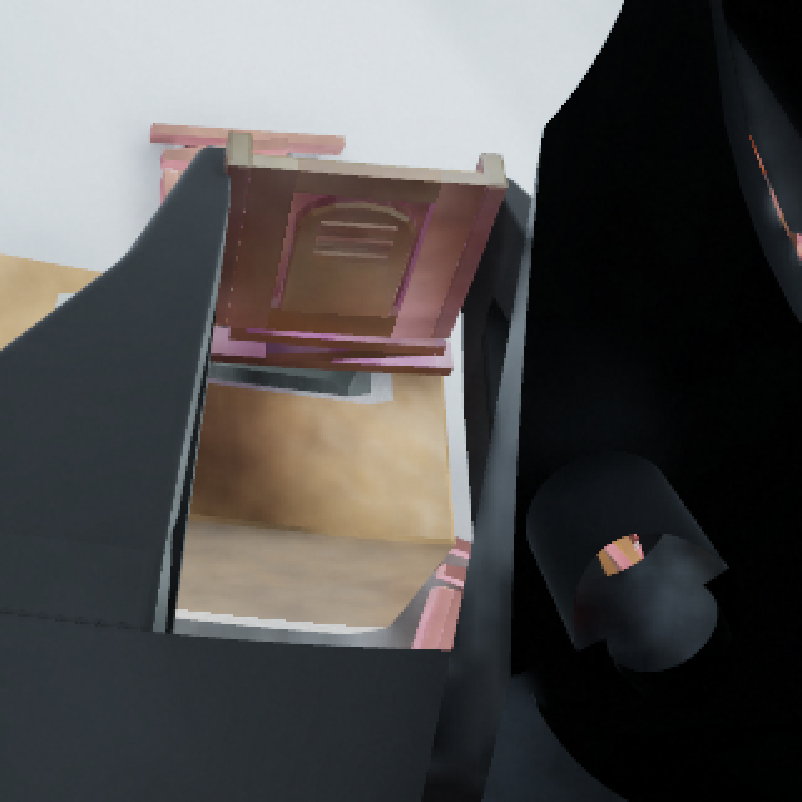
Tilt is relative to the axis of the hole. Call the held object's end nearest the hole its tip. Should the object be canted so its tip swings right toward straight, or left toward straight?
Left

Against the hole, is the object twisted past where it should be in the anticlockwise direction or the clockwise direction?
anticlockwise

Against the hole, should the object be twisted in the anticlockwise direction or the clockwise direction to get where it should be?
clockwise

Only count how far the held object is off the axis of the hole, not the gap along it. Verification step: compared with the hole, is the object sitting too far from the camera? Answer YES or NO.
YES

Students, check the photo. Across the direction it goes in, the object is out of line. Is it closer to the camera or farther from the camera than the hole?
Farther

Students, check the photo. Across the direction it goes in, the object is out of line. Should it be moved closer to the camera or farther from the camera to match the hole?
Closer

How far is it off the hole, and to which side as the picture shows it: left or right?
10.9 mm to the right
